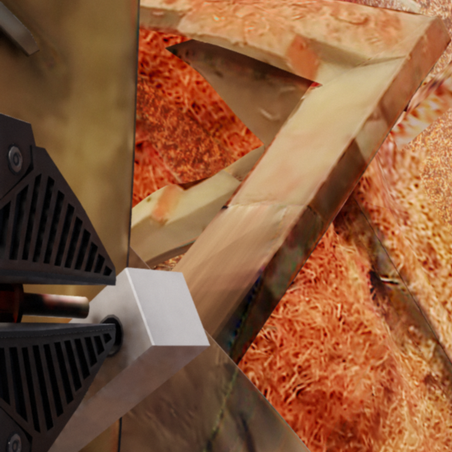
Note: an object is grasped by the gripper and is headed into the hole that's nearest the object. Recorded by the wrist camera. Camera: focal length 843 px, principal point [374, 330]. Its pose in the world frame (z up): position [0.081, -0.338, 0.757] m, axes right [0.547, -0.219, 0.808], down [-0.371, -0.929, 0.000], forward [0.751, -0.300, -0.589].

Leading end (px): [86, 308]
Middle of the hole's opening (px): [109, 336]
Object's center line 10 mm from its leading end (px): [46, 306]
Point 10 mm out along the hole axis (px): [75, 335]
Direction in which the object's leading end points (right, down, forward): [0.78, 0.03, 0.62]
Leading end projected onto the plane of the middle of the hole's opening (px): [99, 308]
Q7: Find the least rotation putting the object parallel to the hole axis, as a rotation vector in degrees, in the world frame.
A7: [6, 14, 1]
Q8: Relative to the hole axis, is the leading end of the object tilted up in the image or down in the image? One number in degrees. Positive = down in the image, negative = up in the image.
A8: 0
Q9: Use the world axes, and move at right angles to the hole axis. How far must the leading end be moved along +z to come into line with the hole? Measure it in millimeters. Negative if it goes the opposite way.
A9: +4.4
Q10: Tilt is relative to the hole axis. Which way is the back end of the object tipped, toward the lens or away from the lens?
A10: Away from the lens
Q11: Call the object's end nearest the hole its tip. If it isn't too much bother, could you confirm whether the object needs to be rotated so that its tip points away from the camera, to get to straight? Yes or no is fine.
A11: Yes
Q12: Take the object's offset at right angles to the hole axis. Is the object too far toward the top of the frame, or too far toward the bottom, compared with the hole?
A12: Too far toward the top
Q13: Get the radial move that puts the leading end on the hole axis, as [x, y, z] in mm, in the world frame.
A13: [-2.7, -6.5, 4.4]
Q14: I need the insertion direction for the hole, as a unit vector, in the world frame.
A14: [0.92, -0.39, 0.00]
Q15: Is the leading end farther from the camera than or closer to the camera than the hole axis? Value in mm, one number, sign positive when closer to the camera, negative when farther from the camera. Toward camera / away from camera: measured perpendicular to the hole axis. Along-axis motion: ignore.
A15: -4.5
